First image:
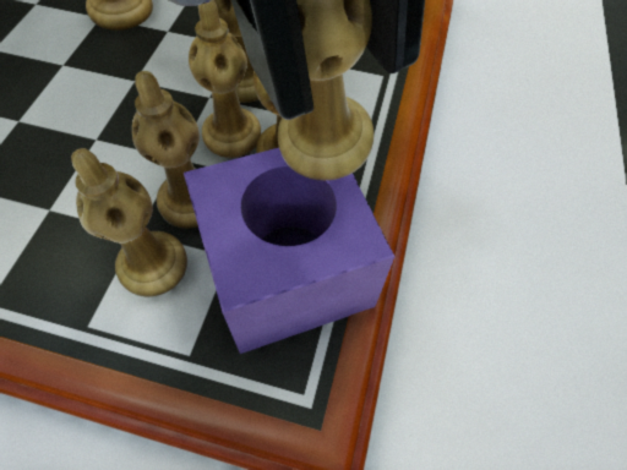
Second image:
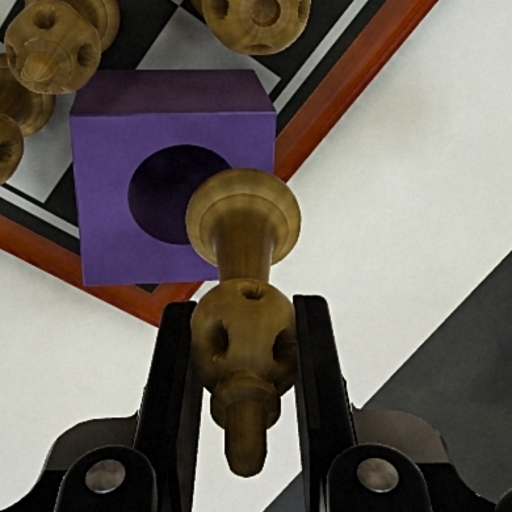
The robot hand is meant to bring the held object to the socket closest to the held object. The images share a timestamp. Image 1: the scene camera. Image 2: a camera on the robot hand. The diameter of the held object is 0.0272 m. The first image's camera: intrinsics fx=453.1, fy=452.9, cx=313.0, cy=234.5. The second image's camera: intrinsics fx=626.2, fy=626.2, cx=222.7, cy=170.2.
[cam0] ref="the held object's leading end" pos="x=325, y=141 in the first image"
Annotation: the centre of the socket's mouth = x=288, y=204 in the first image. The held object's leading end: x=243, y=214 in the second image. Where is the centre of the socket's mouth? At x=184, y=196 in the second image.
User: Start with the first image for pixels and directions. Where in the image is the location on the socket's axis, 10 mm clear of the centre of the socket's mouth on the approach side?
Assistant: x=288, y=185

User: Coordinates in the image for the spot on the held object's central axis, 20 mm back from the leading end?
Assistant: x=322, y=95

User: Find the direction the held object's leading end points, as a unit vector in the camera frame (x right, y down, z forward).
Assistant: [0.07, 0.39, 0.92]

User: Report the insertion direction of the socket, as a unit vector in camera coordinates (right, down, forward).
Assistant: [-0.02, 0.50, 0.87]

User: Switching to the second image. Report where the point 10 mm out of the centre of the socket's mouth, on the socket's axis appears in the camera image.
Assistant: x=186, y=214

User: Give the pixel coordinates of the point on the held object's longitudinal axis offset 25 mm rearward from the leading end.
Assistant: x=243, y=280

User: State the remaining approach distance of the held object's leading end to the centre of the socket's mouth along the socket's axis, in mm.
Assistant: 19.4 mm

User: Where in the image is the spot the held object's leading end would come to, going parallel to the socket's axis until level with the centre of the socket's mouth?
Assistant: x=233, y=180

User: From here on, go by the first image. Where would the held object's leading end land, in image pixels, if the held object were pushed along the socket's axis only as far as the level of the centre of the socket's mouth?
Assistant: x=323, y=182

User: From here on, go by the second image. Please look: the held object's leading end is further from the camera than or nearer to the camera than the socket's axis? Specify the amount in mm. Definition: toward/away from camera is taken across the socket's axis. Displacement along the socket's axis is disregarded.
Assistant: 2.2 mm nearer

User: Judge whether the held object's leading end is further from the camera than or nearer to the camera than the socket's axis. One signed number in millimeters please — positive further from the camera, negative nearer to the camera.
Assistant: -2.2

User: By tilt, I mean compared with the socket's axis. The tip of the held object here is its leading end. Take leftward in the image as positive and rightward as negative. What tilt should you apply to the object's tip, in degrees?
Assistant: 8°

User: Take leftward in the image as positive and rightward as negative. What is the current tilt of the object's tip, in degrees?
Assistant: -8°

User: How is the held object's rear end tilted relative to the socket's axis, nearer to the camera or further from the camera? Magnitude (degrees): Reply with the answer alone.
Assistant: 3° further

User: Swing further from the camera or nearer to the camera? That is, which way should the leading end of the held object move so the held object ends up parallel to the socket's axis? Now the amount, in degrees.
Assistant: 3° further

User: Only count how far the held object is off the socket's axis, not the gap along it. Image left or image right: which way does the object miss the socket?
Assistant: Image right

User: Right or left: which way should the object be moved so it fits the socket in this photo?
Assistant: left

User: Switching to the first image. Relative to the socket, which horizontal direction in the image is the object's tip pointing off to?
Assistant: Right

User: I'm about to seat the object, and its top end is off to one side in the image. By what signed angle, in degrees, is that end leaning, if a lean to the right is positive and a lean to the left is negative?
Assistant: -5°
